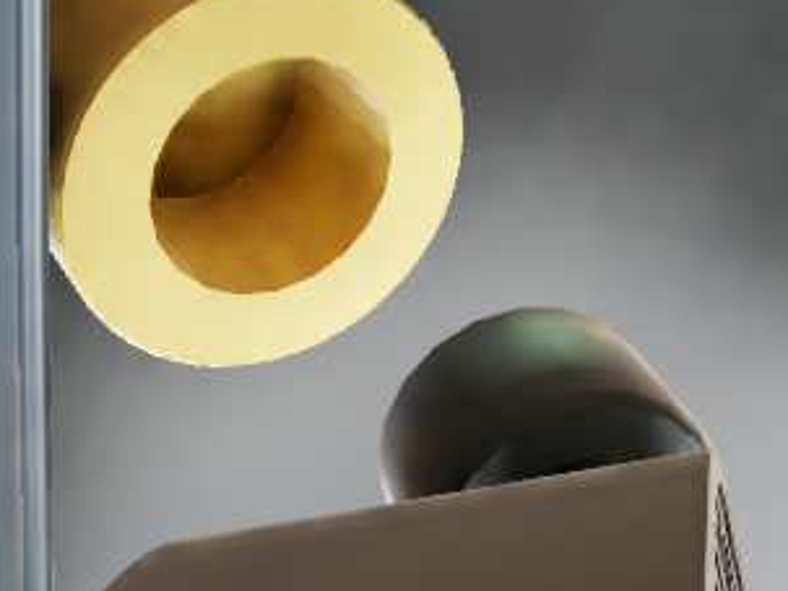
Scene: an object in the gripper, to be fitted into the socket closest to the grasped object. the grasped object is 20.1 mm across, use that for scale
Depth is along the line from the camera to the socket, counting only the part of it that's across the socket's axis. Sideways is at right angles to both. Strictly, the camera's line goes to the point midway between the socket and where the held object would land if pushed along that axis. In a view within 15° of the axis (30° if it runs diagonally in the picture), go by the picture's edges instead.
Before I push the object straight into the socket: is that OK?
No. Tilt the object's tail end 6° right and 14° farther from the camera, pivoting on its leading end. Shift the object 0.0084 m closer to the camera. Then push it straight in.
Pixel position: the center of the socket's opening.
(275, 179)
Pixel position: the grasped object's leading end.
(516, 433)
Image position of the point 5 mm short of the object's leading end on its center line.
(538, 468)
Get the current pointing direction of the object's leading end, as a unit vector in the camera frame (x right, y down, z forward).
[-0.31, -0.33, 0.89]
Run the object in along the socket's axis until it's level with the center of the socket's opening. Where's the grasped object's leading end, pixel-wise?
(330, 239)
